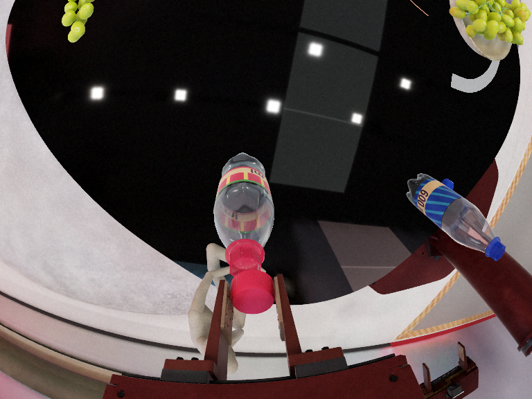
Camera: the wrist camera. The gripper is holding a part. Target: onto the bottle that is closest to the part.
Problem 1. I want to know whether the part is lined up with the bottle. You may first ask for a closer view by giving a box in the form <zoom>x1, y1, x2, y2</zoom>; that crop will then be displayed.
<zoom>190, 240, 290, 340</zoom>
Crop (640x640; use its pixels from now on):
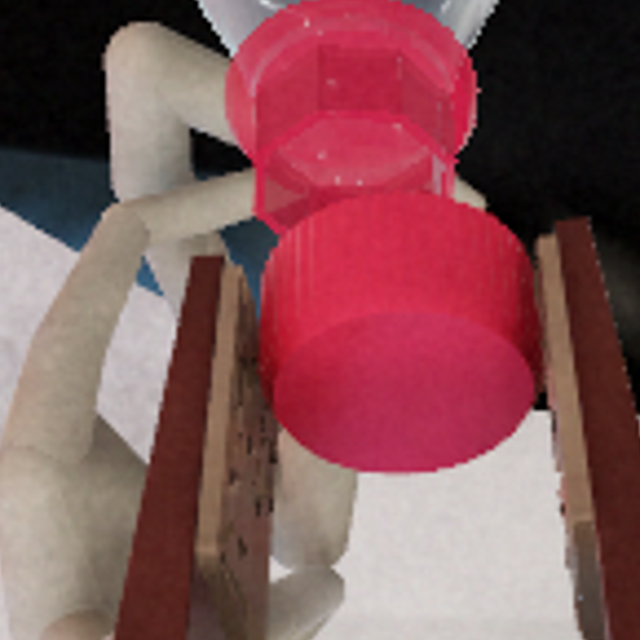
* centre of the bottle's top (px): (353, 188)
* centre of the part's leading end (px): (397, 289)
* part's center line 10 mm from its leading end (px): (401, 356)
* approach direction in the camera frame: [-0.09, -0.43, 0.90]
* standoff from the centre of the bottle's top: 14 mm
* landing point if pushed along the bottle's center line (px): (392, 207)
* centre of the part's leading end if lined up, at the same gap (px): (356, 271)
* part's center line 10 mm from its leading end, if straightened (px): (402, 354)
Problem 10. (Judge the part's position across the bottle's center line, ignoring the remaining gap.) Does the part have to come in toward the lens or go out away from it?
in
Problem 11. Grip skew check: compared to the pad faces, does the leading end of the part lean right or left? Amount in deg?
1° left
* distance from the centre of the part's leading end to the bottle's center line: 6 mm
